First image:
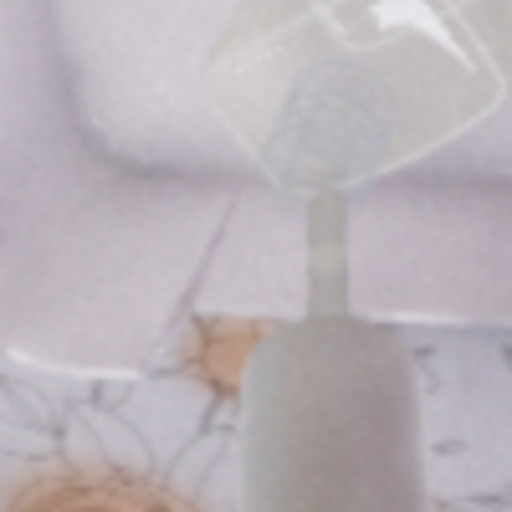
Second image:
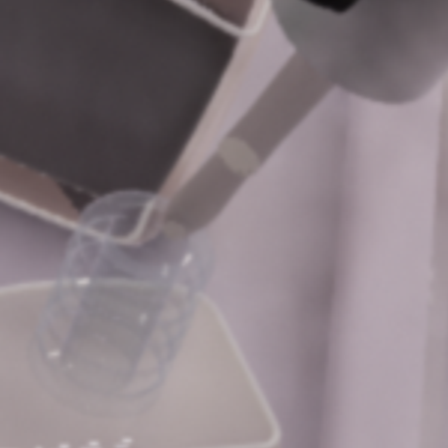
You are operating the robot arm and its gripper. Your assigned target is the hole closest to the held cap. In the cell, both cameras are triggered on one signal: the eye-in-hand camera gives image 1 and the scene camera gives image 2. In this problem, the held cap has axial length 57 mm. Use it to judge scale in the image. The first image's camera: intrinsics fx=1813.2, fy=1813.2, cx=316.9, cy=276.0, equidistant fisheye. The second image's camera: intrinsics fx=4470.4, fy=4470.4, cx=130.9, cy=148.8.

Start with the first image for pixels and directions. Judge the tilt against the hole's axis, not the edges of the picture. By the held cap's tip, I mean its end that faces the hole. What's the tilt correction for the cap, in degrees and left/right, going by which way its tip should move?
13° right
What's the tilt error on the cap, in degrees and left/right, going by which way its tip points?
13° left
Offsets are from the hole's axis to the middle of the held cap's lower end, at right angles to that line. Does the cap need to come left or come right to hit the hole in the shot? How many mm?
Left, 1.6 mm
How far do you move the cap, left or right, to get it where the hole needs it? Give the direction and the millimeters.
1.6 mm left
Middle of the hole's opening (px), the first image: [313, 179]
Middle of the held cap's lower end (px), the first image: [325, 192]
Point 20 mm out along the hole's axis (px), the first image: [262, 306]
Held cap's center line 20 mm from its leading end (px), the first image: [329, 328]
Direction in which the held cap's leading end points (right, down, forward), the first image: [-0.01, -0.63, 0.77]
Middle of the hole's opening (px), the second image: [149, 236]
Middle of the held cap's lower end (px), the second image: [173, 231]
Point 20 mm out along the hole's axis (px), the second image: [224, 55]
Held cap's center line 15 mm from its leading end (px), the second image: [271, 118]
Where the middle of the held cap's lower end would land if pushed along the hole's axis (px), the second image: [167, 245]
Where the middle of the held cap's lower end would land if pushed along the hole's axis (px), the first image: [329, 183]
